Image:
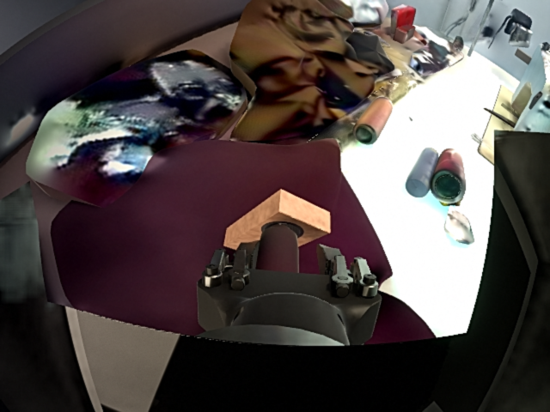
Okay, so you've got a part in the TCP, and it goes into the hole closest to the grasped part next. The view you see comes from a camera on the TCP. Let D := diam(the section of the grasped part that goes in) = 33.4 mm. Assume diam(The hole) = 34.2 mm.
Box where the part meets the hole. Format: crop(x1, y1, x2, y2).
crop(220, 190, 330, 300)
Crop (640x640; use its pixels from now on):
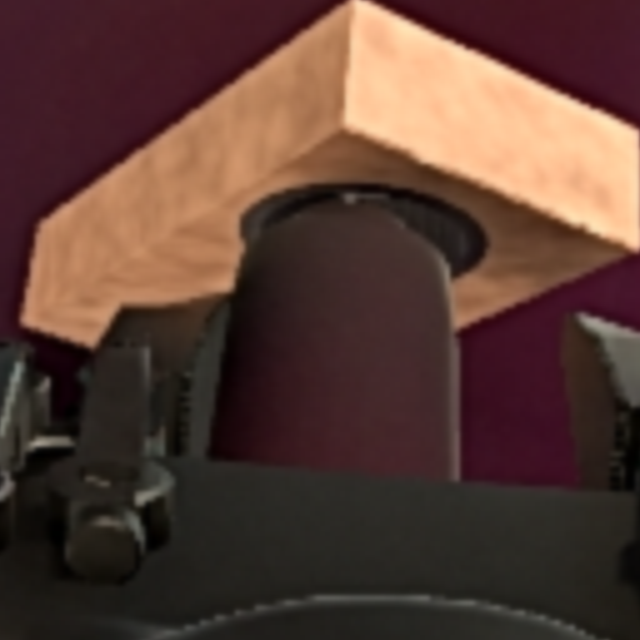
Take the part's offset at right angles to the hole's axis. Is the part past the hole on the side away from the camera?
No
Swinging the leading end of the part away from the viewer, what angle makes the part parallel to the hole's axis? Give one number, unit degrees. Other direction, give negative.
-13
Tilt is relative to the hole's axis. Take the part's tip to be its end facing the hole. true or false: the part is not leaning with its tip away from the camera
false
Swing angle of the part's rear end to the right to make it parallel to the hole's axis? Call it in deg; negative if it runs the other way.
0
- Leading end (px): (348, 233)
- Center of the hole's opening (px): (362, 240)
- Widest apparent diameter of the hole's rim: 207 px
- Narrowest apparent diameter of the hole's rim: 89 px
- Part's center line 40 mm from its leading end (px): (329, 455)
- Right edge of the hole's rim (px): (466, 248)
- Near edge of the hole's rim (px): (367, 193)
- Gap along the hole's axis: 6.6 mm
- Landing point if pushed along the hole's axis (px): (351, 195)
